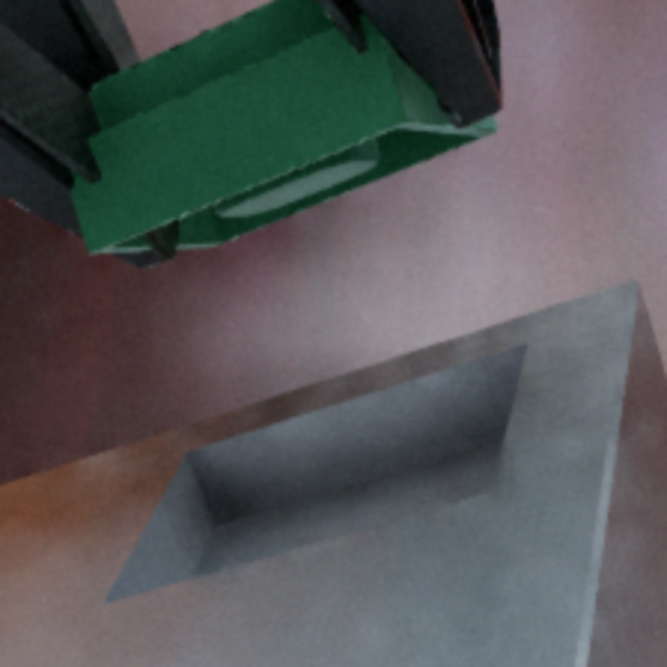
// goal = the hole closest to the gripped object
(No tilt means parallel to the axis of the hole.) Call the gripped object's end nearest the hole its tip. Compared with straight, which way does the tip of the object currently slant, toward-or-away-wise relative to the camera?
Toward the camera

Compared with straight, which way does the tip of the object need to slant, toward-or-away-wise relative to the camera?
Away from the camera

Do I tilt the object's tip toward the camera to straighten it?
No.

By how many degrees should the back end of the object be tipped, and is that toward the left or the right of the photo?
3.2°, toward the left.

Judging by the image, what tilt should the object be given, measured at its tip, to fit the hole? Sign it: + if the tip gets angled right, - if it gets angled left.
3.2°

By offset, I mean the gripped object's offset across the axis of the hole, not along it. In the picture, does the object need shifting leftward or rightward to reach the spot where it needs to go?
It needs shifting leftward.

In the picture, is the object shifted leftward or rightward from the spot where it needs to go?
It's shifted rightward.

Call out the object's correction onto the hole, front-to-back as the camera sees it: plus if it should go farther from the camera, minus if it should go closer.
-15.8 mm

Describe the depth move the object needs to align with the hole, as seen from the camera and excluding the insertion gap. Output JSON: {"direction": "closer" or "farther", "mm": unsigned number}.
{"direction": "closer", "mm": 15.8}

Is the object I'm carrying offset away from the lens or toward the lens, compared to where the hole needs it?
It's offset away from the lens.
